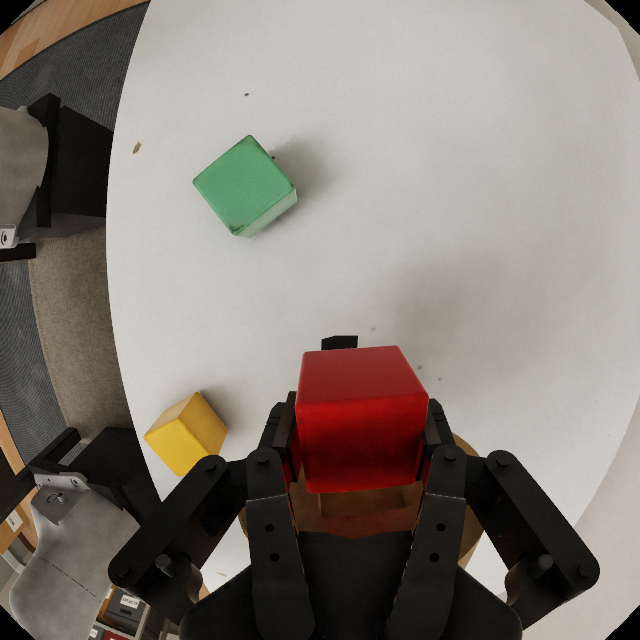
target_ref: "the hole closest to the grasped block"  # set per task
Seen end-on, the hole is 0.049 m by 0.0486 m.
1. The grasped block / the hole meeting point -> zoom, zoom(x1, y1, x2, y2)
zoom(250, 320, 500, 570)
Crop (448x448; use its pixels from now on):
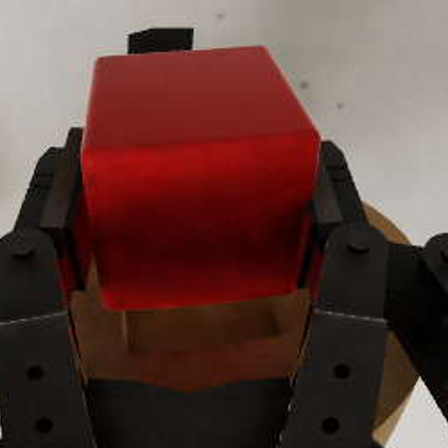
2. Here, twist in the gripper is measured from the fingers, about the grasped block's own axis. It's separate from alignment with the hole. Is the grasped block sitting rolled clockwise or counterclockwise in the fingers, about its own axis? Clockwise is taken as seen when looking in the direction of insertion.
counterclockwise
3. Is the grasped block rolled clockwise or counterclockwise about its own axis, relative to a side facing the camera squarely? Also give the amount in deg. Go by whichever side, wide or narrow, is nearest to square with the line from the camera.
counterclockwise, 6°
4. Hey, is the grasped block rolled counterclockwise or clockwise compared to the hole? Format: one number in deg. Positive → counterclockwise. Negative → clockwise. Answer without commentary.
-3
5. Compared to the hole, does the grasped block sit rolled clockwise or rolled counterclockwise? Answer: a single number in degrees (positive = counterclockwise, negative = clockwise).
-3
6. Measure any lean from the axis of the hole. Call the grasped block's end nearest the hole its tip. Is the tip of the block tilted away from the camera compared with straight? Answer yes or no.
yes
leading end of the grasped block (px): (193, 243)
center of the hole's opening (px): (206, 281)
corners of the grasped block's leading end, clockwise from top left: (109, 195), (259, 184), (298, 296), (103, 314)
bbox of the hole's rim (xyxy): [117, 220, 314, 355]
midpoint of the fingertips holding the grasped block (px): (190, 164)
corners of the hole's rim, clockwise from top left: (117, 238), (266, 220), (314, 327), (123, 355)
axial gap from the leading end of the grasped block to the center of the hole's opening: 15 mm
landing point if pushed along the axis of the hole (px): (193, 282)
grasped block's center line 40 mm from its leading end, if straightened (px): (189, 112)
